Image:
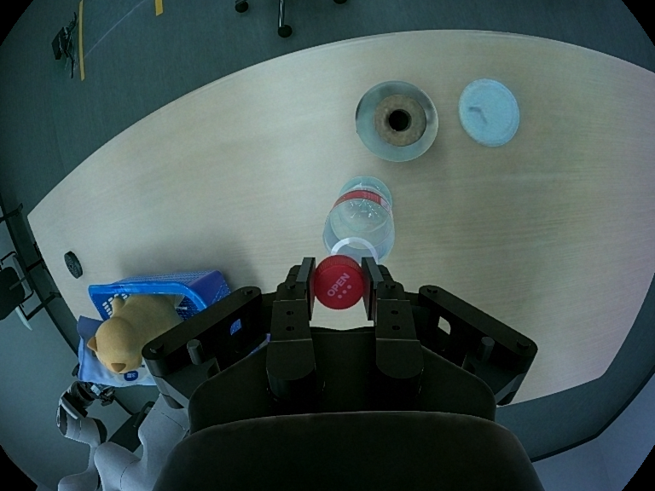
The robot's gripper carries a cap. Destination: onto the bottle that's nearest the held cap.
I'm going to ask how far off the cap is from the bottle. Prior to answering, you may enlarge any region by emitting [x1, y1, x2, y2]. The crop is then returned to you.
[290, 210, 420, 340]
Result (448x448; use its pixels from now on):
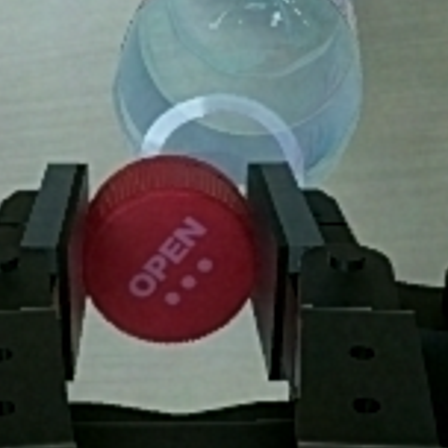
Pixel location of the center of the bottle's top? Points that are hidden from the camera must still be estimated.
[220, 171]
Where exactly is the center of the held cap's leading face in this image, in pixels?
[168, 233]
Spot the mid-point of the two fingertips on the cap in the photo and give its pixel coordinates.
[168, 229]
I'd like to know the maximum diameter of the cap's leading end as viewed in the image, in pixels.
168
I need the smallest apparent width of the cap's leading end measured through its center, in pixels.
151
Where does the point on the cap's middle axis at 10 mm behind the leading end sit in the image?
[169, 258]
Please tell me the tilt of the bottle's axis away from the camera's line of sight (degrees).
30
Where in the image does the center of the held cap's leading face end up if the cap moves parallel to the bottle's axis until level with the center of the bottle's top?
[185, 169]
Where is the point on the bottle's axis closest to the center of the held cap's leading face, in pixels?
[207, 236]
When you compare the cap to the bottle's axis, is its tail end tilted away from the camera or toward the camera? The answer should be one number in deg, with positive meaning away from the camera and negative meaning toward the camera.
-11
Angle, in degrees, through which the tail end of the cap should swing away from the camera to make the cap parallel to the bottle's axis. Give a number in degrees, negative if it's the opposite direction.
+11
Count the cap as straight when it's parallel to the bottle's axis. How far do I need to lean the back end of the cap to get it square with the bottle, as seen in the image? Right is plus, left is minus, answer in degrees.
-7°
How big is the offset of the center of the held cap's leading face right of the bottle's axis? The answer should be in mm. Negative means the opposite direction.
-6.6
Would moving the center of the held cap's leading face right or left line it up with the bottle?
Right
